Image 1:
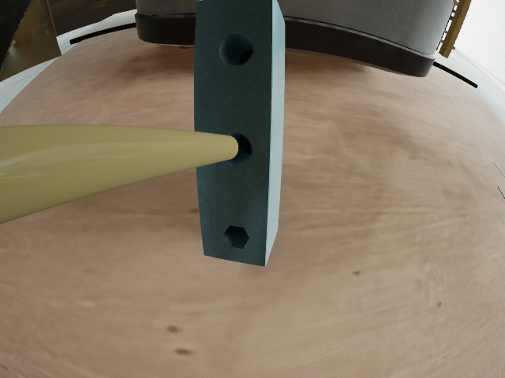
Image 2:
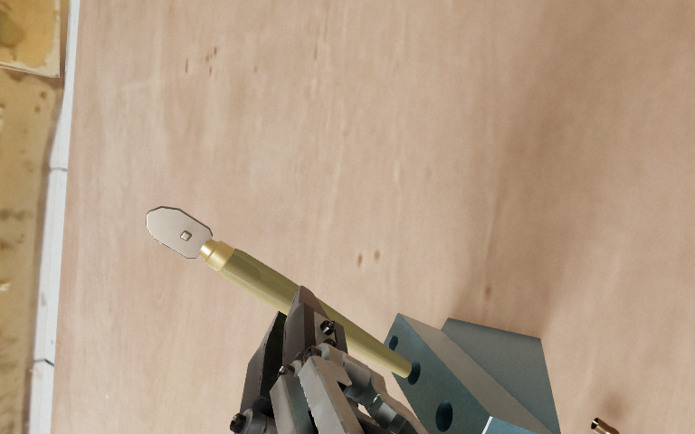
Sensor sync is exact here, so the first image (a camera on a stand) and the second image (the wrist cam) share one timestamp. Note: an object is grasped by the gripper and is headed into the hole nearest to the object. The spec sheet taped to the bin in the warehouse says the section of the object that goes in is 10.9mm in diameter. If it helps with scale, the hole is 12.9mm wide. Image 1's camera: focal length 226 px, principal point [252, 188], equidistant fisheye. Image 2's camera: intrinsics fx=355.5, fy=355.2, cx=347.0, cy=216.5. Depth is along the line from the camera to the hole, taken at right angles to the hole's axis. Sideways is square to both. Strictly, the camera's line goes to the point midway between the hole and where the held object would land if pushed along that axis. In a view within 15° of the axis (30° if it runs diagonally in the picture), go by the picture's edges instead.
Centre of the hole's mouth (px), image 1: [234, 149]
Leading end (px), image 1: [227, 147]
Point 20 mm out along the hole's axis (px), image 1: [213, 161]
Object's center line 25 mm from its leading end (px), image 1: [177, 150]
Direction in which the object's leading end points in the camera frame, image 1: [0.43, -0.18, 0.88]
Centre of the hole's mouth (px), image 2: [413, 372]
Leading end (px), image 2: [406, 369]
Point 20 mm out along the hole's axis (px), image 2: [382, 360]
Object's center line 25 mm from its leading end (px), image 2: [372, 349]
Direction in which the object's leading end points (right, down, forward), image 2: [0.76, 0.57, 0.31]
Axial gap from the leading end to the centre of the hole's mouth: 6.1 mm
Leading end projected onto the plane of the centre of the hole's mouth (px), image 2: [415, 373]
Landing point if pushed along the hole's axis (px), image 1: [233, 145]

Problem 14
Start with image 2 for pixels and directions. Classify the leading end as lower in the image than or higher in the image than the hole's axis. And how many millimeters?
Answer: 0.0 mm

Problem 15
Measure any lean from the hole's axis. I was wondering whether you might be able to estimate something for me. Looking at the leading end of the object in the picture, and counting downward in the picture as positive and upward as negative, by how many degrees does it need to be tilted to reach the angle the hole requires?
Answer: -8°

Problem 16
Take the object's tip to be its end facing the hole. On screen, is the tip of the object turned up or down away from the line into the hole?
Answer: down

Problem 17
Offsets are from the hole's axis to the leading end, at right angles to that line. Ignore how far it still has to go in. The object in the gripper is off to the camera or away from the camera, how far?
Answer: To the camera, 1.9 mm.

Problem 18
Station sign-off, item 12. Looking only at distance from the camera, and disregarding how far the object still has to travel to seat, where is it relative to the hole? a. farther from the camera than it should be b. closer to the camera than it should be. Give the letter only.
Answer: b

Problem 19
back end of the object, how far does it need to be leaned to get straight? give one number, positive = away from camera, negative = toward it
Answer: +11°

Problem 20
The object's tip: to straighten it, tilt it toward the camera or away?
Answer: Toward, by 11°.
